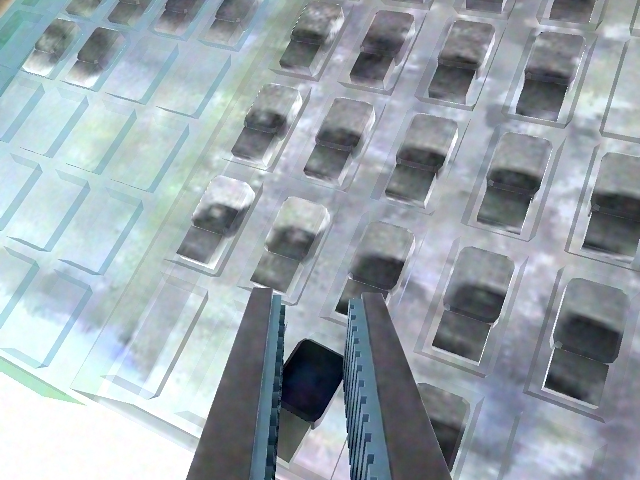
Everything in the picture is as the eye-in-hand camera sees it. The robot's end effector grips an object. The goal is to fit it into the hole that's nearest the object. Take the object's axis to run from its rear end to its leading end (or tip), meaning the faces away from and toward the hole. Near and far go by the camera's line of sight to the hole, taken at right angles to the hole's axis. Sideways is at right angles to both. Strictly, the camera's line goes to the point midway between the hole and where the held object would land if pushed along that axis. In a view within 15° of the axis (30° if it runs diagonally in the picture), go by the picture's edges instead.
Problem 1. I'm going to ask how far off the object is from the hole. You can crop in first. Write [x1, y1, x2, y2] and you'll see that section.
[190, 220, 450, 480]
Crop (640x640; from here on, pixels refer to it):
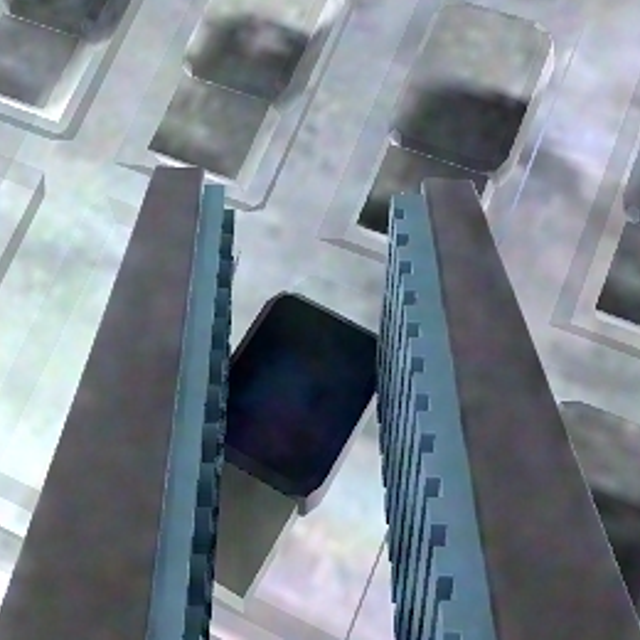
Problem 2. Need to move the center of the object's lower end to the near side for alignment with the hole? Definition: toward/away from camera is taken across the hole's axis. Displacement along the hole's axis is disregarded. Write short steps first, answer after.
Leading end at (266, 455), hole at (318, 455)
Gap along the axis ≈ 5.3 mm
Pushed straight in, it lands at (280, 462)
Its miss has a component of 31.2 px to the far side
Scale that way ≈ 9.31 px/mm
Offset = 31.2 / 9.31 = 3.4 mm
Answer: yes
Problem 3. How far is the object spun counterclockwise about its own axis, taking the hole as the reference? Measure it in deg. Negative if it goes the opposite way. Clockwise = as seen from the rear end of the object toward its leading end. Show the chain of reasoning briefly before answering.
Across its leading end, its midline runs from (206, 420) to (329, 490)
Matched to the hole, that would run from (203, 424) to (331, 486)
So it's rolled about 4° clockwise
Answer: -4
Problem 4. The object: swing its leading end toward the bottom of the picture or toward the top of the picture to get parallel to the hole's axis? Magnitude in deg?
20 deg up
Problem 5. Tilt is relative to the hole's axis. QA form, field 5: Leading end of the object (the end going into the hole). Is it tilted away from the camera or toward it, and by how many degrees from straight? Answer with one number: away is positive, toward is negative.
8°
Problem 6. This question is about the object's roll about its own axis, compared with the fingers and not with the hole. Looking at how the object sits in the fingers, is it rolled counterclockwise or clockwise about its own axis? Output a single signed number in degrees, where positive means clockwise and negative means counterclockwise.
29
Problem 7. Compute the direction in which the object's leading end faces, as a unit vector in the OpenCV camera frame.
[-0.05, 0.63, 0.78]
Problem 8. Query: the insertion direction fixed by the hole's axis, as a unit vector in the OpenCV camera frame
[0.23, 0.41, 0.88]
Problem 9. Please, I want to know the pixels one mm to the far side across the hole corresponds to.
9.4
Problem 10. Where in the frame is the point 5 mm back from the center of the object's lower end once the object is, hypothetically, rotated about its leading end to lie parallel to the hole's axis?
(253, 448)
